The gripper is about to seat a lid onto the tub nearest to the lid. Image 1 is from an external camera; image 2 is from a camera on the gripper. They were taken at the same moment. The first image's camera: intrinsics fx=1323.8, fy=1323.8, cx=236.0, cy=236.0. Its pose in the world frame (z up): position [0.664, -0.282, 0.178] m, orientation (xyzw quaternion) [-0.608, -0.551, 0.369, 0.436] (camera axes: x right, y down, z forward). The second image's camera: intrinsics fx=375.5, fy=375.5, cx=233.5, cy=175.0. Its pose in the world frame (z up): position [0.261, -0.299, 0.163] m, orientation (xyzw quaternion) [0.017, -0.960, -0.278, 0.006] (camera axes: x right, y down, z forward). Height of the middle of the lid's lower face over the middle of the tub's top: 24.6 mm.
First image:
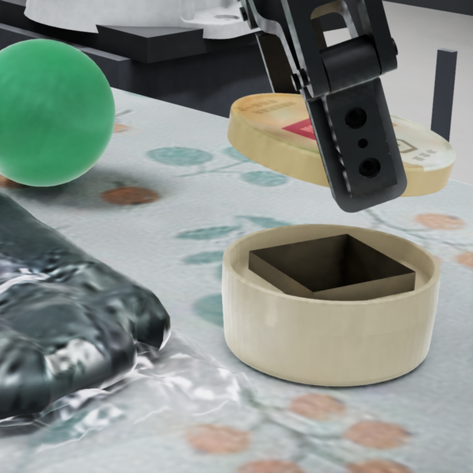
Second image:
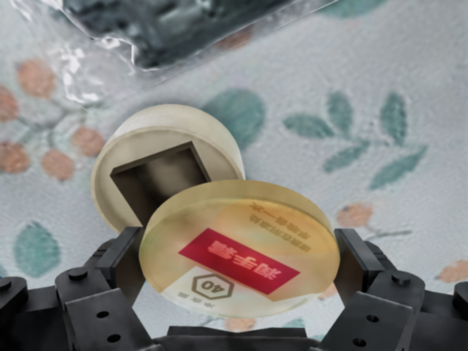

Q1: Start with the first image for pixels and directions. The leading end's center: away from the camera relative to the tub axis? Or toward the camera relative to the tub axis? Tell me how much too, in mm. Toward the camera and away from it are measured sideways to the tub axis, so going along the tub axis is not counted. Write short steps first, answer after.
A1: The first image: leading end at [337, 156], tub at [331, 260]
The second image: leading end at [239, 248], tub at [168, 196]
Let g be the gap along the axis, d the offset away from the first image's camera, and s the offset to the right in the first image
s ≈ -0.1 mm
In the first image it looks 34.3 mm out along the axis: 0.93 g + 0.36 d = 34.3
In the second image it looks 31.6 mm across the axis (right is positive): 1.0 d + 0.04 s = 31.6
Solving: g = 24.6 mm, d = 31.6 mm
Answer: Away, 31.6 mm
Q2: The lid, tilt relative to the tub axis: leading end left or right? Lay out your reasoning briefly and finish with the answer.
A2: Leading end at [337, 156]
10 mm back along its center line: [343, 127]
If it were straight, that would be at [339, 126]
The difference has a component of 4.8 px right
At about 3.07 px/mm, that's 4.8 / 3.07 = 1.6 mm
Its back end leans asin(1.6 / 10) = 9° that way, so its leading end points left
Answer: Left
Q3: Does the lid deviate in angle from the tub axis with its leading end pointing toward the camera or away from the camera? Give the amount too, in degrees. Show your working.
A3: Leading end at [337, 156]
10 mm back along its center line: [343, 127]
If it were straight, that would be at [339, 126]
The difference has a component of 0.1 px away from the camera
At about 0.82 px/mm, that's 0.1 / 0.82 = 0.1 mm
Its back end leans asin(0.1 / 10) = 1° that way, so its leading end points toward the camera
Answer: Toward, 1°
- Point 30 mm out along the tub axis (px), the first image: [336, 168]
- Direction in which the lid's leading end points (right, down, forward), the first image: [-0.19, 0.92, 0.34]
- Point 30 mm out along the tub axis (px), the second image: [157, 243]
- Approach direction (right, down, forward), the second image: [0.00, -0.54, 0.84]
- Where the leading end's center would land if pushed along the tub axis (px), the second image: [238, 210]
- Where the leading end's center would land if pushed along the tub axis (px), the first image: [332, 226]
